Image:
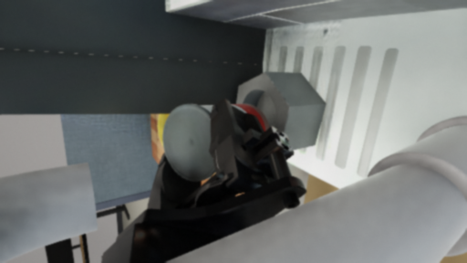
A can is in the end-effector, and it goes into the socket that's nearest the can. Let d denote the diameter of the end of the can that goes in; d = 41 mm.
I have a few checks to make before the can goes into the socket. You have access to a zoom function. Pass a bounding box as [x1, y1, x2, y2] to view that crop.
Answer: [100, 10, 310, 220]
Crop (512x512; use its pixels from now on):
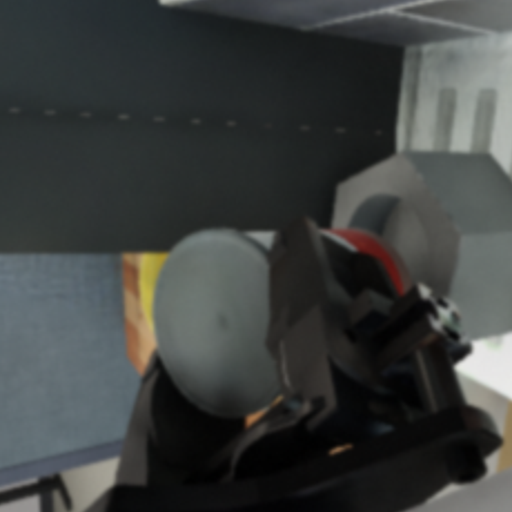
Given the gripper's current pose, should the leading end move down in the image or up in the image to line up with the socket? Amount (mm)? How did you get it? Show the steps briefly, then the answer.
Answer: Leading end at [353, 294], socket at [382, 259]
Gap along the axis ≈ 14.0 mm
Pushed straight in, it lands at [387, 289]
Its miss has a component of 30.3 px down in the image
Scale that way ≈ 3.07 px/mm
Offset = 30.3 / 3.07 = 9.9 mm
Final answer: 9.9 mm up
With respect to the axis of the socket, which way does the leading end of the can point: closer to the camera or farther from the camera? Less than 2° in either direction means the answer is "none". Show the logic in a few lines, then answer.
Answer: If it were straight, the can would be seen about 53° from end-on
It's seen about 30° from end-on
Its back end leans 53 - 30 = 23° closer to the camera, so its leading end points farther from the camera
Final answer: farther
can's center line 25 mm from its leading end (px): [308, 304]
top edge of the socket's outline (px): [375, 194]
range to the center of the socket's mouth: 19.4 cm
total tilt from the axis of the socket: 23°
